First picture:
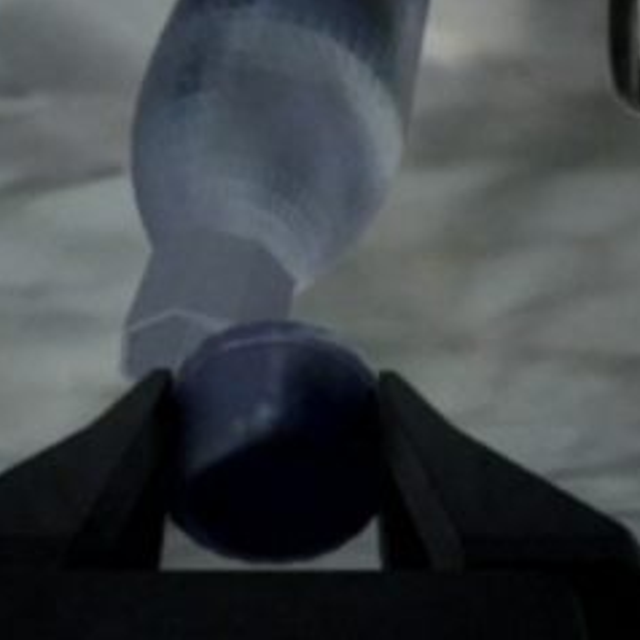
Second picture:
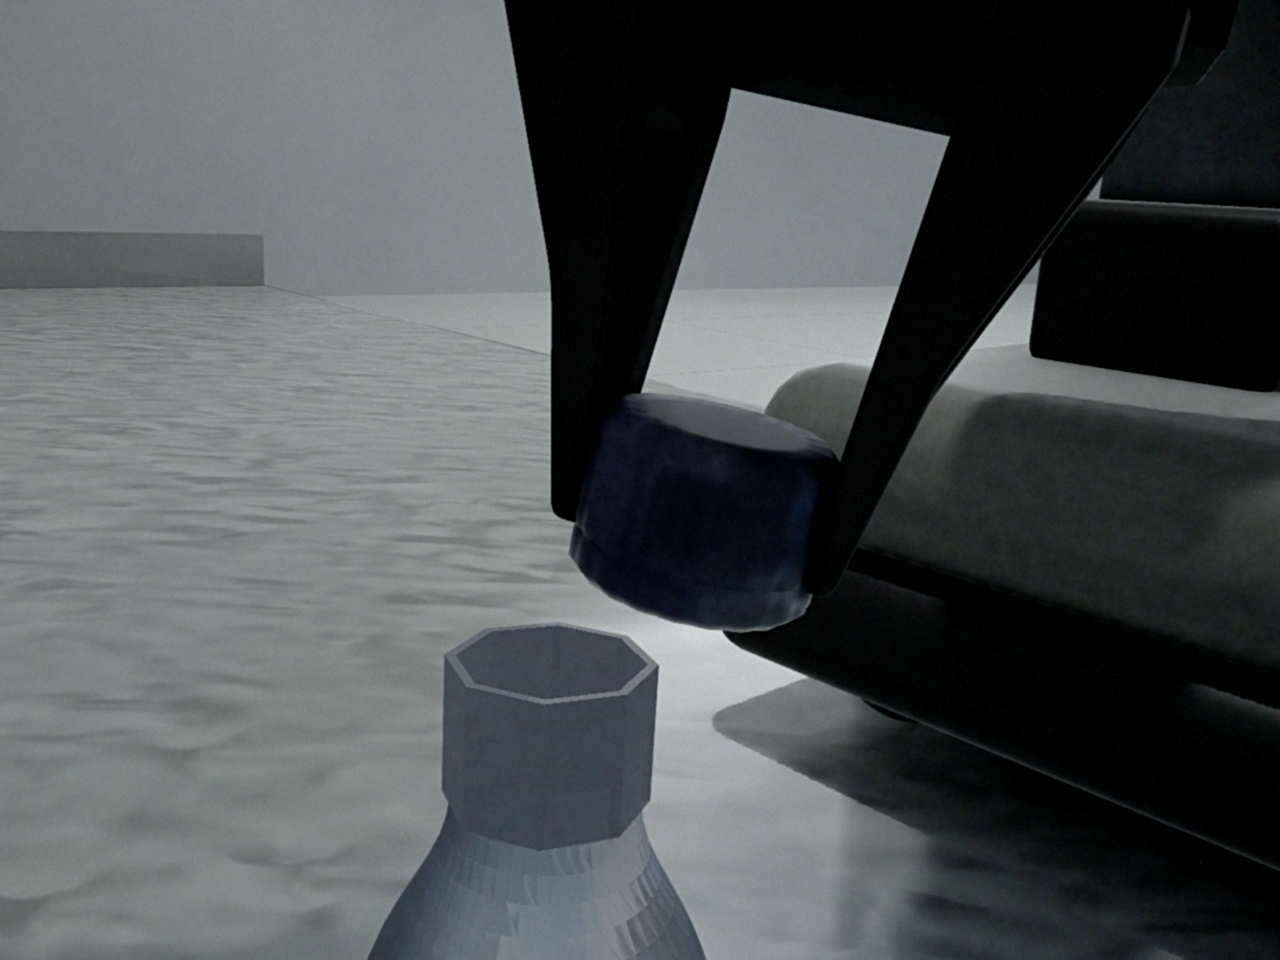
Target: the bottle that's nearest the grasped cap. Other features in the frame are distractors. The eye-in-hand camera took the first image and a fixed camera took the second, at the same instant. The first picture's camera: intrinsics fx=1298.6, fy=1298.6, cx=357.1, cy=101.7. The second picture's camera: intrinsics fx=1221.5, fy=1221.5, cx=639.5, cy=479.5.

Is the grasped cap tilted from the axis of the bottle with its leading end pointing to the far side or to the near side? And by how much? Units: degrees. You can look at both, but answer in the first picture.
3.0° to the far side
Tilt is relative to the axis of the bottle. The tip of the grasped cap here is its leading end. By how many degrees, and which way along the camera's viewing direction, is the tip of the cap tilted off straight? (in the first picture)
3.0° away from the camera
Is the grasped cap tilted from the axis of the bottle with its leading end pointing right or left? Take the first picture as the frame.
left
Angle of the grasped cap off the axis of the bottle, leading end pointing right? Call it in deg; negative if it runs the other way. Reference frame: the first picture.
-8.7
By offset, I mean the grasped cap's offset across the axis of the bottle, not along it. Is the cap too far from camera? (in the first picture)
No
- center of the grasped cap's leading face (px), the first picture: (275, 385)
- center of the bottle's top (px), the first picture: (195, 367)
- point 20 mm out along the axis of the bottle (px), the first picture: (167, 458)
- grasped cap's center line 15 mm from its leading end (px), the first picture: (273, 458)
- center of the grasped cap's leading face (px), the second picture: (685, 586)
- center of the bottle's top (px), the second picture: (551, 659)
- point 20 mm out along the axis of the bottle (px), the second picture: (557, 520)
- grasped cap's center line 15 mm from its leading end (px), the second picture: (710, 485)
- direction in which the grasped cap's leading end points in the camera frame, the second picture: [-0.22, 0.94, 0.25]
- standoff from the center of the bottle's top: 9.9 mm
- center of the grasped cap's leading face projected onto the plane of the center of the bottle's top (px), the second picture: (681, 651)
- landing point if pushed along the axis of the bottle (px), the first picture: (286, 341)
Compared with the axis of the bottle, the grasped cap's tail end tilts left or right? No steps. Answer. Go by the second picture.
right
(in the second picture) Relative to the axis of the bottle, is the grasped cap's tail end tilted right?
yes
